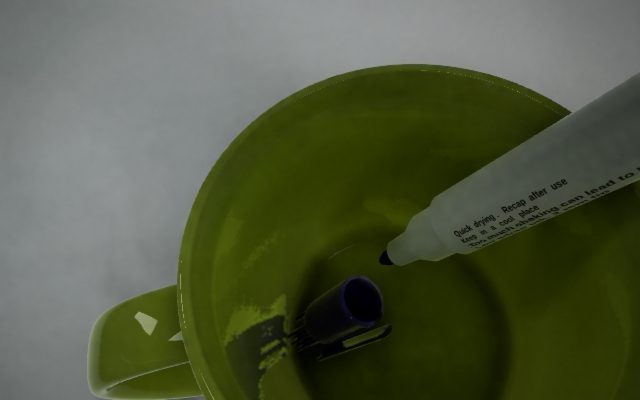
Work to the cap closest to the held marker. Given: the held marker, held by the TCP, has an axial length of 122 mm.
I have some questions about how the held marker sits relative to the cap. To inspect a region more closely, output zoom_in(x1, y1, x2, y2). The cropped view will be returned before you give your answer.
zoom_in(300, 220, 460, 380)
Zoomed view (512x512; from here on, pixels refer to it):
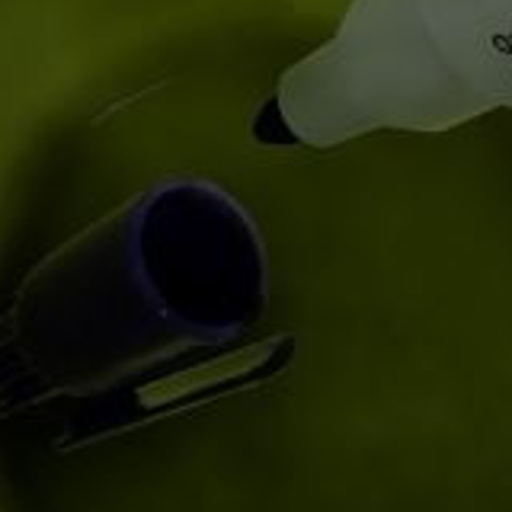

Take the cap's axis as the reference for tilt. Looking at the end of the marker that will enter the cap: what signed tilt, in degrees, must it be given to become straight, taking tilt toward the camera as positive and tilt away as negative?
2°

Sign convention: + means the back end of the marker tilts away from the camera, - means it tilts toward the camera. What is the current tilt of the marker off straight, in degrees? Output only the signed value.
-2

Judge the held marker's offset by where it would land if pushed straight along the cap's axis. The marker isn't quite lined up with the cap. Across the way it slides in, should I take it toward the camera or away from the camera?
toward

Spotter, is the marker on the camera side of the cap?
No

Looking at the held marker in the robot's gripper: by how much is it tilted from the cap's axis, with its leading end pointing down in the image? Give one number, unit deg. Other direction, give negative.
-4

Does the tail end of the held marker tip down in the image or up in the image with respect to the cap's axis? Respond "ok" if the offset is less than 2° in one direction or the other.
Down
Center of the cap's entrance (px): x=202, y=255
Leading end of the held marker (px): x=258, y=133
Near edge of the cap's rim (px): x=153, y=285
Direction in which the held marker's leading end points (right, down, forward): [-0.49, 0.43, 0.76]
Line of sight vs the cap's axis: 39°
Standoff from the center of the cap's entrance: 11.1 mm
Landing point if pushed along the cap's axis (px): x=189, y=177
